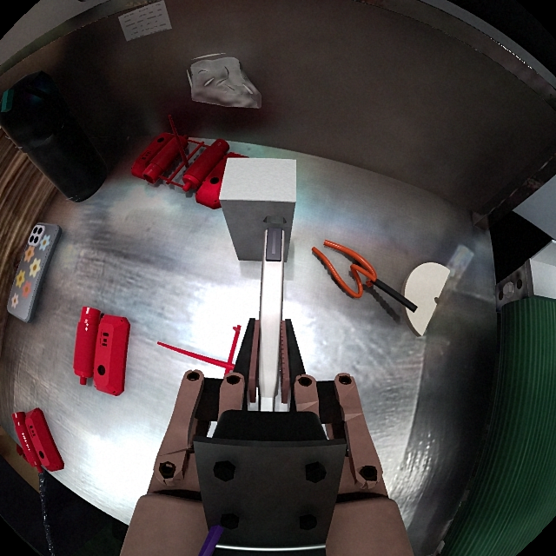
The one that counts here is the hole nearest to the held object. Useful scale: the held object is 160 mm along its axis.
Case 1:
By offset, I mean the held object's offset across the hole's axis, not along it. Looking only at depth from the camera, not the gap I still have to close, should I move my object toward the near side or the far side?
Toward the near side.
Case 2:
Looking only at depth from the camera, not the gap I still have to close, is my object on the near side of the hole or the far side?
It's on the far side.
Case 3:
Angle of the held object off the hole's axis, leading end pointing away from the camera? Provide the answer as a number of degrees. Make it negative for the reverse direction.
0
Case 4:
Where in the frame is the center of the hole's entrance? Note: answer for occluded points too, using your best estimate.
[274, 219]
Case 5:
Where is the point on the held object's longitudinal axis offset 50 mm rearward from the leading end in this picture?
[271, 290]
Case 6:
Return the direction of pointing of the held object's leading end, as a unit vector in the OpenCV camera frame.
[0.04, -0.95, 0.31]
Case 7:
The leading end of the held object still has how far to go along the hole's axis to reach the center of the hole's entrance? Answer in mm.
7.0 mm
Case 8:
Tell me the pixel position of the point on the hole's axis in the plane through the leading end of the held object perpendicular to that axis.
[274, 227]
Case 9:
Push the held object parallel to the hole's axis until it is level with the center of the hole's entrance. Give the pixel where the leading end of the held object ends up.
[274, 222]
